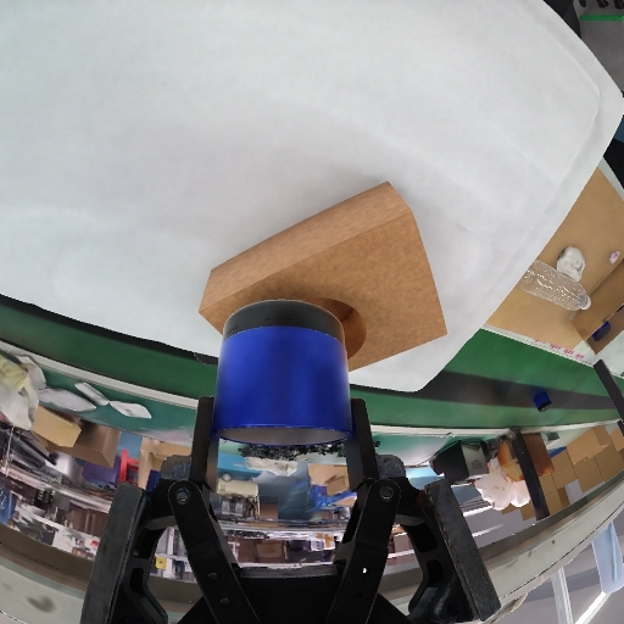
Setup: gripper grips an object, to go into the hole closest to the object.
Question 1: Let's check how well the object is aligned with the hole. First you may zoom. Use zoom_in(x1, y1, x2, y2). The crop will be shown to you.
zoom_in(140, 100, 500, 460)
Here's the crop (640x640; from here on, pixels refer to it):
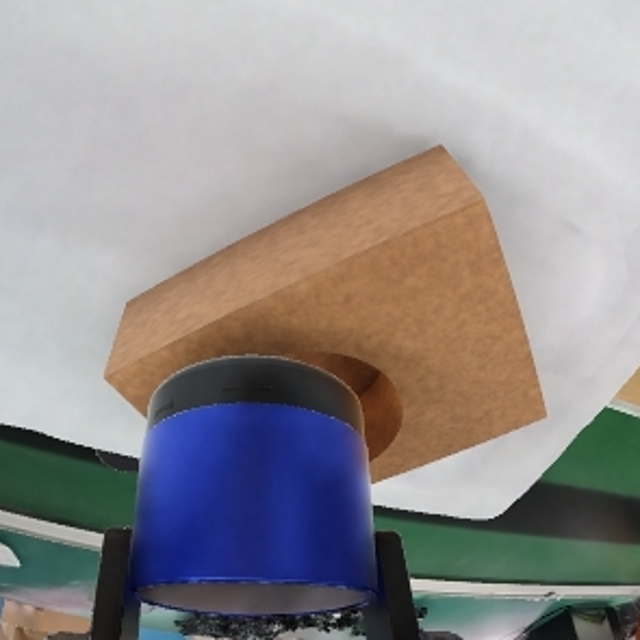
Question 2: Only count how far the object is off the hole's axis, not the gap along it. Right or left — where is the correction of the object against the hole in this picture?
Right
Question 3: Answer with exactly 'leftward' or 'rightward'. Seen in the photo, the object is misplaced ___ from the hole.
leftward
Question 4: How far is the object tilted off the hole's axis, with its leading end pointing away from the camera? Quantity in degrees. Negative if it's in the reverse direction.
-15
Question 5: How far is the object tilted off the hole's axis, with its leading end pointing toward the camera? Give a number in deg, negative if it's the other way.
15
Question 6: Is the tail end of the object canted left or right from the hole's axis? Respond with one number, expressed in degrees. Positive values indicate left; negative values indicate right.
2
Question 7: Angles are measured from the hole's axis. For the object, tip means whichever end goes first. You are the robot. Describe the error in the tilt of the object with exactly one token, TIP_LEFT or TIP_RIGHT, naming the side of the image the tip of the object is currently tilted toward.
TIP_RIGHT
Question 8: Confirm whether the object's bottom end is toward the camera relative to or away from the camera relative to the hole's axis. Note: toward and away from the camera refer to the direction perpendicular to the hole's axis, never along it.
Toward
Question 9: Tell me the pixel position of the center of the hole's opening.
(309, 424)
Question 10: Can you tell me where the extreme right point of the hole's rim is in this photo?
(402, 420)
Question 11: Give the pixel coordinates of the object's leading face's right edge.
(352, 403)
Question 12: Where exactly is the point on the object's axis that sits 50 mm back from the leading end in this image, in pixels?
(253, 587)
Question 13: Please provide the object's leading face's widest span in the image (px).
194 px
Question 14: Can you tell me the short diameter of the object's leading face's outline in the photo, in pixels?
95 px
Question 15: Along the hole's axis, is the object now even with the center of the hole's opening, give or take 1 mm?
No
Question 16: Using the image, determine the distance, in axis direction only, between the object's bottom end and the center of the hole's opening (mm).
13.6 mm
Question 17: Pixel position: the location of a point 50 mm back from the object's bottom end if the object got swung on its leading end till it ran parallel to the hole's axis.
(255, 569)
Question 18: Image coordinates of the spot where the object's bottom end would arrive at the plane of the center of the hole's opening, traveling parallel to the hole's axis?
(255, 372)
